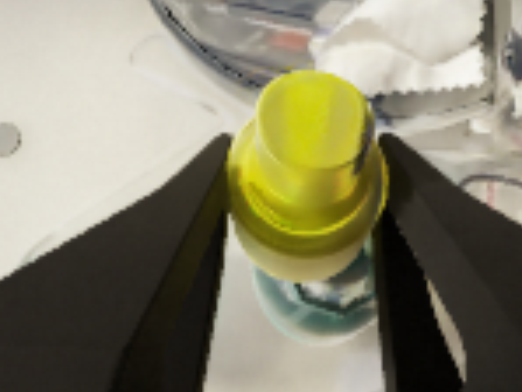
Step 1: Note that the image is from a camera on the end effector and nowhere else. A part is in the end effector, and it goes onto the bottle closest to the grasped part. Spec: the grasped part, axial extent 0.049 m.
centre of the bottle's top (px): (337, 256)
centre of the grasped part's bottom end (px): (300, 210)
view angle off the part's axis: 15 degrees
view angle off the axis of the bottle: 8 degrees
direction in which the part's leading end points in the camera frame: [-0.05, 0.44, 0.90]
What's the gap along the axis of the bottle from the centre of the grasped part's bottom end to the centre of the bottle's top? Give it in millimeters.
Can't tell exactly from nearly end-on: about 5 to 21 mm. A look from the side would help.
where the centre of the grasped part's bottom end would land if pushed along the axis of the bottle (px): (298, 217)
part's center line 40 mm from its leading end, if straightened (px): (313, 166)
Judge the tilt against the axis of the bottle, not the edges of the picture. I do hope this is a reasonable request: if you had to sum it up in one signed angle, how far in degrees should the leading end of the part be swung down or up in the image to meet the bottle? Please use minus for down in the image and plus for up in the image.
+6°
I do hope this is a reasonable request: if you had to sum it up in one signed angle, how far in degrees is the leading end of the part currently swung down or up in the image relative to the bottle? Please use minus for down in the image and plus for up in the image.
-6°
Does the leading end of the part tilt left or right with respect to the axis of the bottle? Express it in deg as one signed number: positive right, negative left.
0
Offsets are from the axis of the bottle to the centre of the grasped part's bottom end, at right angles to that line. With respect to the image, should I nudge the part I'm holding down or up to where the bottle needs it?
down
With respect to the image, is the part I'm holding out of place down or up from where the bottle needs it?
up
